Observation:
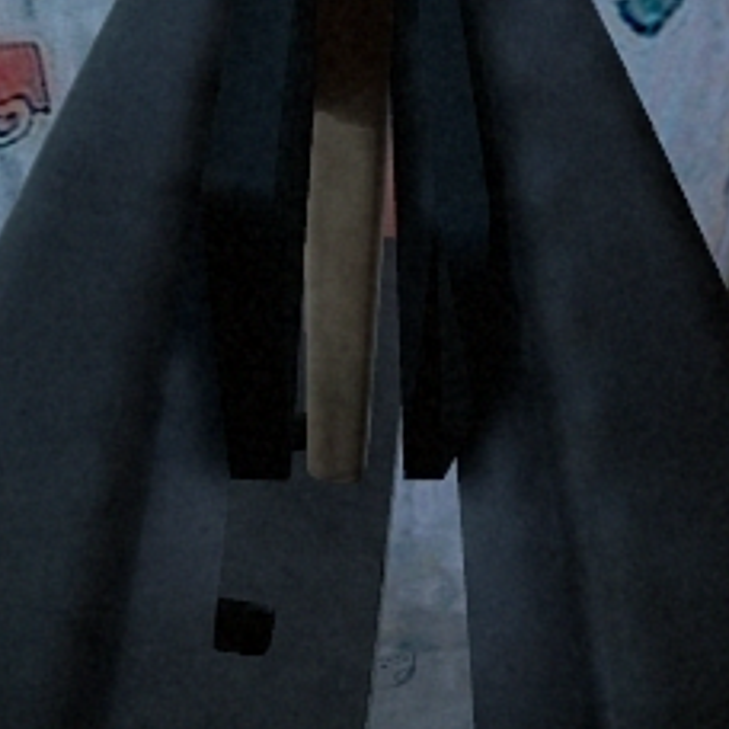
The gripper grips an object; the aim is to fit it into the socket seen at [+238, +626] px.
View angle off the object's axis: 29 deg

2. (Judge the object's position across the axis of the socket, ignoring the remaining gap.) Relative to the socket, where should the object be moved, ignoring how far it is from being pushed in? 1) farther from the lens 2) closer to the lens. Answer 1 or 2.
2

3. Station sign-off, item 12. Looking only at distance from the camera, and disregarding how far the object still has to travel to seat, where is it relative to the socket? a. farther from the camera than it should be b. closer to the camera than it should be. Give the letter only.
a
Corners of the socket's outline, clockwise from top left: [211, 595], [278, 605], [267, 657], [197, 647]
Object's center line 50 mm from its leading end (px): [346, 189]
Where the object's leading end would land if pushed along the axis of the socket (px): [336, 513]

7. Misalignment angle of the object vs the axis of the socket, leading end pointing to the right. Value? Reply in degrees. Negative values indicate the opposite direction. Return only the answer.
1

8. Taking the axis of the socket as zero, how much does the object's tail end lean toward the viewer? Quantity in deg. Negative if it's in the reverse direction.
13

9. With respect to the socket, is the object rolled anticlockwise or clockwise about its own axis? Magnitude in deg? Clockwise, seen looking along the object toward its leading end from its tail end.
Clockwise, 2 deg

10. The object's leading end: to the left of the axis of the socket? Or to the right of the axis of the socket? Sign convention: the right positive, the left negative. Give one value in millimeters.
12.0

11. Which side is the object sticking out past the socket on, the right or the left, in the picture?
right
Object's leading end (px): [338, 465]
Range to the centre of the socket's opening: 12.6 cm
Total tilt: 13 deg
